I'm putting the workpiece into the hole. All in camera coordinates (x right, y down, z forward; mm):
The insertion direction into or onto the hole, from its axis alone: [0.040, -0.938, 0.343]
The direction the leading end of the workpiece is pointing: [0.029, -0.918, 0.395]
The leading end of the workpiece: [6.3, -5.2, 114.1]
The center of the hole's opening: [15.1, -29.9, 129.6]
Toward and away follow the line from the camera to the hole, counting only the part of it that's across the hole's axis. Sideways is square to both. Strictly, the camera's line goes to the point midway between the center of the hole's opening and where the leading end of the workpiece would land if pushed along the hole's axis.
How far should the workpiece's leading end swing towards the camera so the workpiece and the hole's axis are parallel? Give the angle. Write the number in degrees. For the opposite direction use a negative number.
3.1

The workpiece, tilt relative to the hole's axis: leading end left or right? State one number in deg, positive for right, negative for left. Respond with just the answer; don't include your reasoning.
-0.8

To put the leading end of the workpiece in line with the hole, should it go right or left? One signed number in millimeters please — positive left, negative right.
-7.2

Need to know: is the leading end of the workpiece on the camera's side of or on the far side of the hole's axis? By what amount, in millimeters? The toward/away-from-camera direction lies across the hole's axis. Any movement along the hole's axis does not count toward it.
6.7 mm to the camera's side
